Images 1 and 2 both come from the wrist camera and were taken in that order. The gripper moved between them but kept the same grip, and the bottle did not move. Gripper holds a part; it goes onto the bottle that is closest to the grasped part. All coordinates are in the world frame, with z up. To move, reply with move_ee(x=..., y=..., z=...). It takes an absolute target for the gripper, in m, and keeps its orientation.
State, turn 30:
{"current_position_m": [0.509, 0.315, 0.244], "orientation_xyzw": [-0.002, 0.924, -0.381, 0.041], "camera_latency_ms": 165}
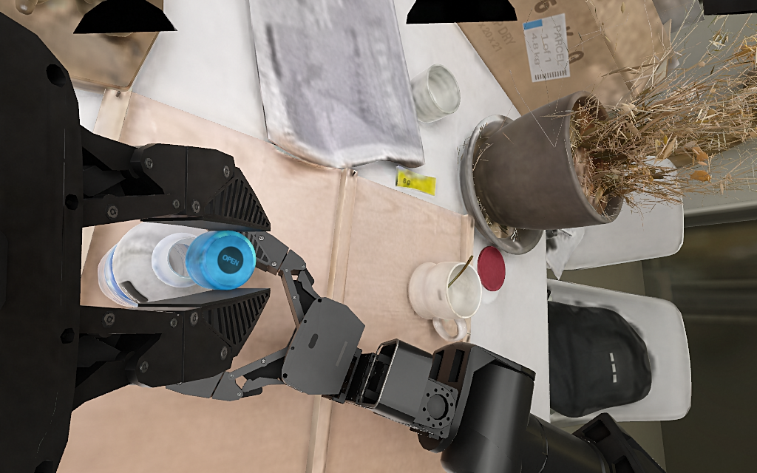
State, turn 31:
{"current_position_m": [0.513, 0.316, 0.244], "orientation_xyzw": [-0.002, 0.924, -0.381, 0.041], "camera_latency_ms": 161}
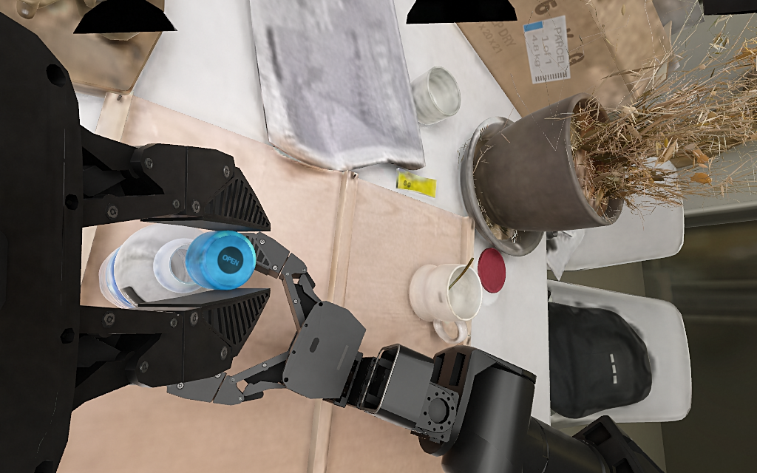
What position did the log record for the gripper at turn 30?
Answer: [0.509, 0.315, 0.244]
